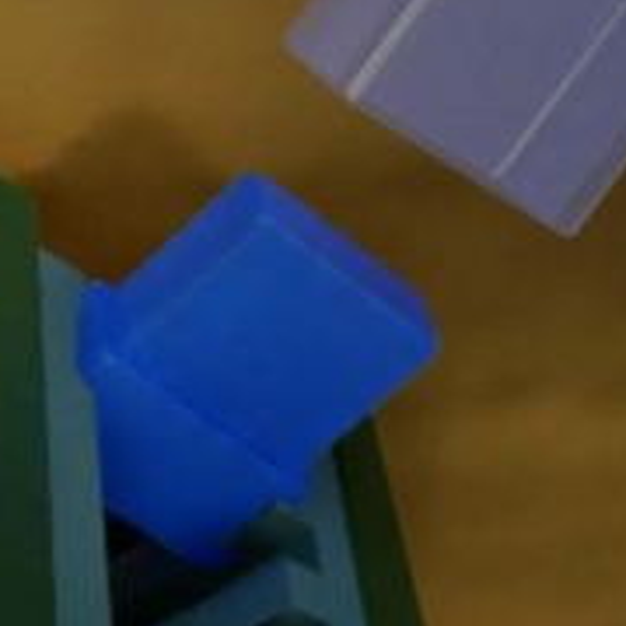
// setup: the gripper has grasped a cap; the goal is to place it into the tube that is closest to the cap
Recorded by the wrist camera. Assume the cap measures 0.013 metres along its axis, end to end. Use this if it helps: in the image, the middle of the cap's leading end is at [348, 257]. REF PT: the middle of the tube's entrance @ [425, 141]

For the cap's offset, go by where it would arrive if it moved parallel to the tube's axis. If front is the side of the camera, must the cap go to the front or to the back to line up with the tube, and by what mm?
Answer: To the front, 6 mm.

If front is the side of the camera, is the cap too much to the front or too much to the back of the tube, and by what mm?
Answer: Too much to the back, 6 mm.

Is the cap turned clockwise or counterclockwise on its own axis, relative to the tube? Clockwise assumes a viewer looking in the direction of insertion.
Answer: counterclockwise

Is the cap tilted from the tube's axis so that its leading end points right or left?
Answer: right

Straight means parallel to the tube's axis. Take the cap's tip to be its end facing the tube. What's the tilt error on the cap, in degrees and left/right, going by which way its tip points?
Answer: 11° right

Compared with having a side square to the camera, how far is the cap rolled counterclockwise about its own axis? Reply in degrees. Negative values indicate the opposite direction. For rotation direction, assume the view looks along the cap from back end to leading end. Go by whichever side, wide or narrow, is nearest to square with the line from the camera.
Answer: -34

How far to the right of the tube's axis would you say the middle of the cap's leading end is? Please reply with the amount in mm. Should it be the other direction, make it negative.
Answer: 0

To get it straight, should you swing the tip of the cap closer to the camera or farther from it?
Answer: farther

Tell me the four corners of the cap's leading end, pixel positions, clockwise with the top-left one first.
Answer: [246, 159], [425, 295], [450, 354], [263, 215]

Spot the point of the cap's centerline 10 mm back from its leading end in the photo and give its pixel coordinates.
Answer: [153, 429]

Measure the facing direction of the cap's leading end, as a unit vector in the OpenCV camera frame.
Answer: [0.65, -0.67, -0.35]

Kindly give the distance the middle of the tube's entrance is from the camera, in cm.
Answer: 6.0 cm

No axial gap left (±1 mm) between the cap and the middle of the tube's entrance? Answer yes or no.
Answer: no

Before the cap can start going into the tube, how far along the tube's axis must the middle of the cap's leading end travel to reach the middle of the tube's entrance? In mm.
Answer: 5 mm

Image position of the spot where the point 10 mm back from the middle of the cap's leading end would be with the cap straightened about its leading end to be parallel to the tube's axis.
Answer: [184, 477]

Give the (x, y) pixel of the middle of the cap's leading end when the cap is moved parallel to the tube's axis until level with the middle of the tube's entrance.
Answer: [440, 134]

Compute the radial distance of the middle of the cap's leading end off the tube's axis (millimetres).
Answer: 6
